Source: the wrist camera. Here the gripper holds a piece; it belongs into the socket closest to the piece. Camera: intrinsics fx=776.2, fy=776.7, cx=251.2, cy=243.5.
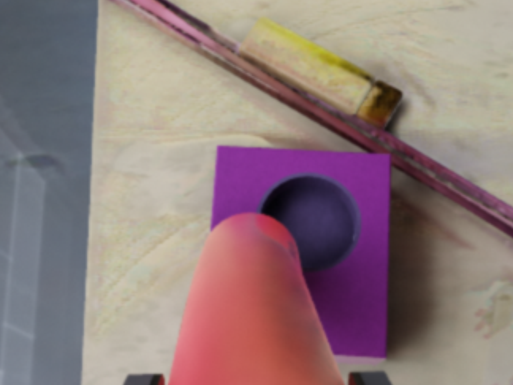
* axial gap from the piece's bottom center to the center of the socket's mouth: 8 mm
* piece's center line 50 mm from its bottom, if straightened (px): (245, 225)
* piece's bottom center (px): (250, 259)
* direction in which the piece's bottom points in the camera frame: [-0.02, -0.18, 0.98]
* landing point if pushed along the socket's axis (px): (251, 264)

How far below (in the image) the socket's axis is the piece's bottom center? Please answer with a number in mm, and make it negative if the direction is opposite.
17

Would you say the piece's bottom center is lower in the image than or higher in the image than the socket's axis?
lower

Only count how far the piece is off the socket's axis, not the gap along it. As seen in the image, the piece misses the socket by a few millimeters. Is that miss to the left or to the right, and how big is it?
To the left, 23 mm

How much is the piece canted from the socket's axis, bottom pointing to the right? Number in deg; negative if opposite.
-2.5

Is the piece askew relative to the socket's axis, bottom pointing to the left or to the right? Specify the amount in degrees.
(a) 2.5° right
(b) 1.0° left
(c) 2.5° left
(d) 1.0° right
c

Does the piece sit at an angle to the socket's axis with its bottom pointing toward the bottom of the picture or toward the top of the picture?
up

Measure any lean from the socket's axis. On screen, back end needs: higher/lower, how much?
Higher, 24.1°
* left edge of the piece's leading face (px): (201, 260)
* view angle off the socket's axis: 15.5°
